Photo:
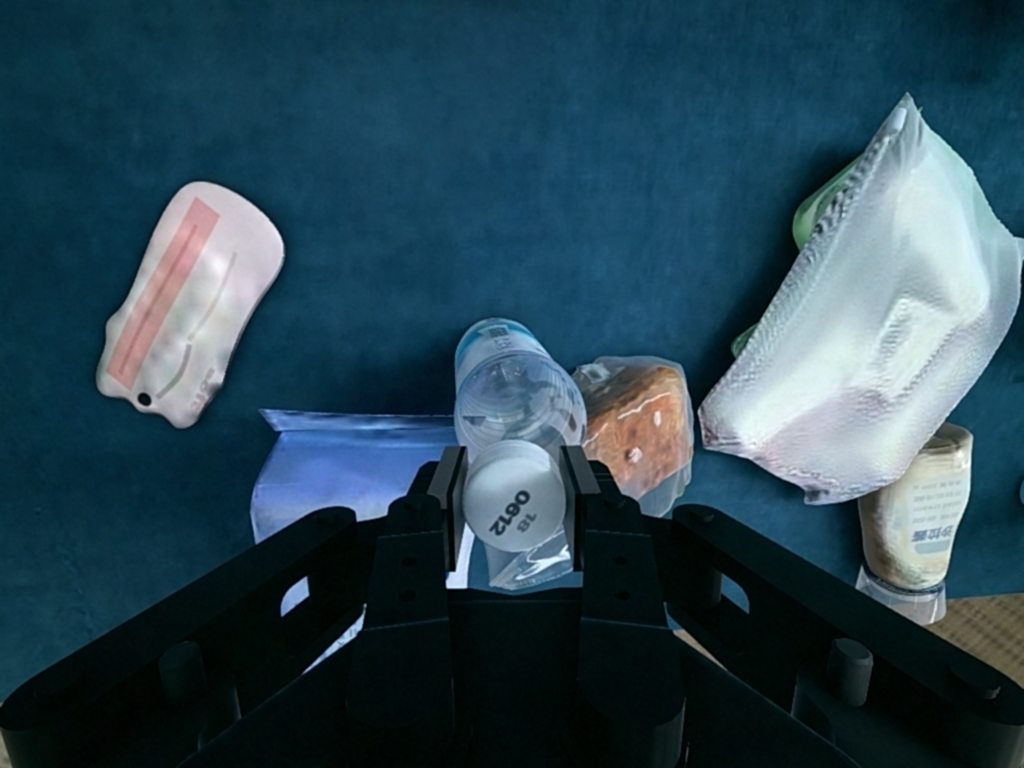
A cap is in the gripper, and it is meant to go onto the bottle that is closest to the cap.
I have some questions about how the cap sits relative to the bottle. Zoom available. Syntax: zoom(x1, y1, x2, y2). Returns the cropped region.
zoom(370, 390, 580, 600)
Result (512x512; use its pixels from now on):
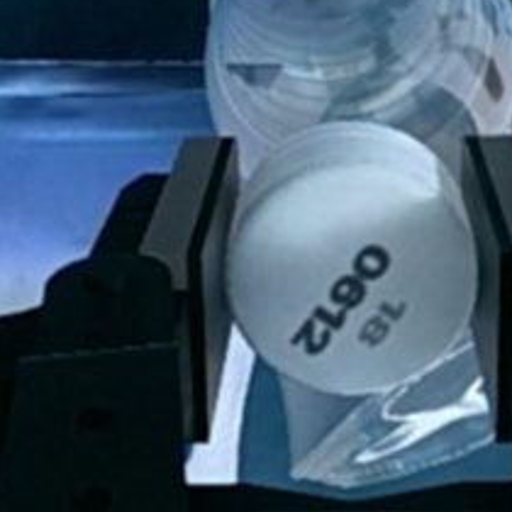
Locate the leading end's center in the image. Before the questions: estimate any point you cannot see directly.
(350, 227)
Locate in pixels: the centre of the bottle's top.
(413, 195)
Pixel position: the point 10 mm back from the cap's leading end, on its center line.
(350, 261)
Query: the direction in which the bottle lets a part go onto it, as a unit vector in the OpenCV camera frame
[-0.13, -0.30, 0.95]
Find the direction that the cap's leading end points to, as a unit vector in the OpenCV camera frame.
[0.00, -0.22, 0.98]
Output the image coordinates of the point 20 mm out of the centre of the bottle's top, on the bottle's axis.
(441, 268)
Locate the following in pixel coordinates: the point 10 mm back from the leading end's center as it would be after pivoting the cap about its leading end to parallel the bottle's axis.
(360, 267)
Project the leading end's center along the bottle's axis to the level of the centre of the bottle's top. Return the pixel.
(339, 185)
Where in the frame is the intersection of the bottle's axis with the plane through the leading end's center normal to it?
(429, 237)
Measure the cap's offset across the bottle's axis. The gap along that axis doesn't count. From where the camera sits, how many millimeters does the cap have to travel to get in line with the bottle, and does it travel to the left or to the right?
9.6 mm, to the right
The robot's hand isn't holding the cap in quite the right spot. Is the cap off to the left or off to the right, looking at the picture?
It's off to the left.
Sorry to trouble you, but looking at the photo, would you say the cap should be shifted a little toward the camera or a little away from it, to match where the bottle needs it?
away
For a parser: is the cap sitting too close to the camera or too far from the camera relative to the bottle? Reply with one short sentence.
It is too close to the camera.
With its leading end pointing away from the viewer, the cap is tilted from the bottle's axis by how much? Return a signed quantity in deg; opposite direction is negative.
6.9
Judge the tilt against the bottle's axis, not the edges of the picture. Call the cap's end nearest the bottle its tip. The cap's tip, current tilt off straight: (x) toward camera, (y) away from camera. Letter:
y
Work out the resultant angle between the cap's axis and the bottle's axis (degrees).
8.7
